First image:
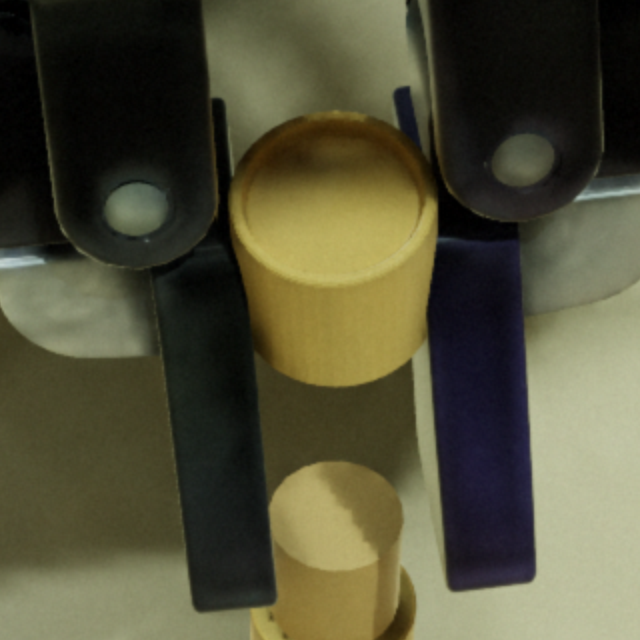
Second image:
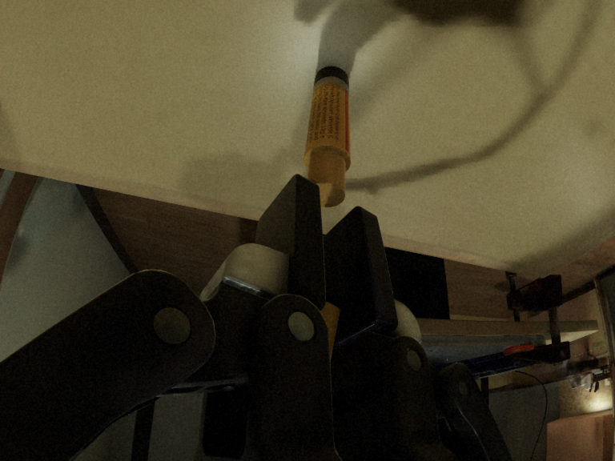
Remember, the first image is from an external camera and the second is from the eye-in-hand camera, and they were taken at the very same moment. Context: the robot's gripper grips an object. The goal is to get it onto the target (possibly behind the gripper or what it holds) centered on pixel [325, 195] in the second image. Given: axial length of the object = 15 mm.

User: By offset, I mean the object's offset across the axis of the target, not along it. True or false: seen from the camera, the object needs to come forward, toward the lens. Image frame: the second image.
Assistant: True

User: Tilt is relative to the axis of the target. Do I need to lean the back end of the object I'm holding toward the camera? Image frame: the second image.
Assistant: Yes.

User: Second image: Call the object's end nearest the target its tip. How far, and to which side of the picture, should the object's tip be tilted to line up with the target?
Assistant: 7° to the left

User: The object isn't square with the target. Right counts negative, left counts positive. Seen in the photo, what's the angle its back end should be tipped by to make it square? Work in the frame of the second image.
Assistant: -7°

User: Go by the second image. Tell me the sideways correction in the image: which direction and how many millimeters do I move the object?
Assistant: Right, 2 mm
